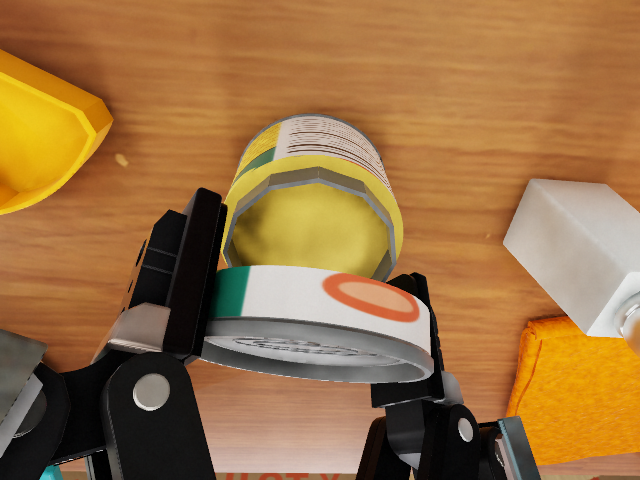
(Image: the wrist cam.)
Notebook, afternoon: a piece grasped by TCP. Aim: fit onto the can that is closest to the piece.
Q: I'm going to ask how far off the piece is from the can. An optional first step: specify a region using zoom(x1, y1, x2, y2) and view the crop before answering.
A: zoom(120, 50, 500, 430)
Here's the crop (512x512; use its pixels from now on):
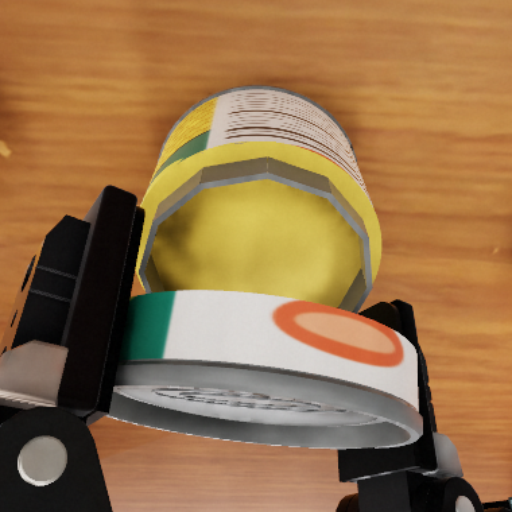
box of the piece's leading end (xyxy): [95, 290, 416, 387]
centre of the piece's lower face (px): [254, 351]
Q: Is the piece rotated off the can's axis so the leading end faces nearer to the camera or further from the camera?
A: nearer
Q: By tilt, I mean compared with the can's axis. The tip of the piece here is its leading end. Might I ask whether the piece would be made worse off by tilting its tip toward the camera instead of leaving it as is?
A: Yes
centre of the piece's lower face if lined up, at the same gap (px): [256, 350]
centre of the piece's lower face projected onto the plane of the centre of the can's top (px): [255, 281]
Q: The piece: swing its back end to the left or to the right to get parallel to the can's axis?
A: right
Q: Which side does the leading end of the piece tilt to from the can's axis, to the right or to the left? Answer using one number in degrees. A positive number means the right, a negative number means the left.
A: 6
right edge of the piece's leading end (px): [410, 368]
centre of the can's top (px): [256, 280]
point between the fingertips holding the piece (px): [258, 257]
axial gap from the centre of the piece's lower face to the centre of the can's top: 23.5 mm
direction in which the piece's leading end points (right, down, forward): [0.10, -0.89, 0.44]
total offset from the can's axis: 0.5 mm
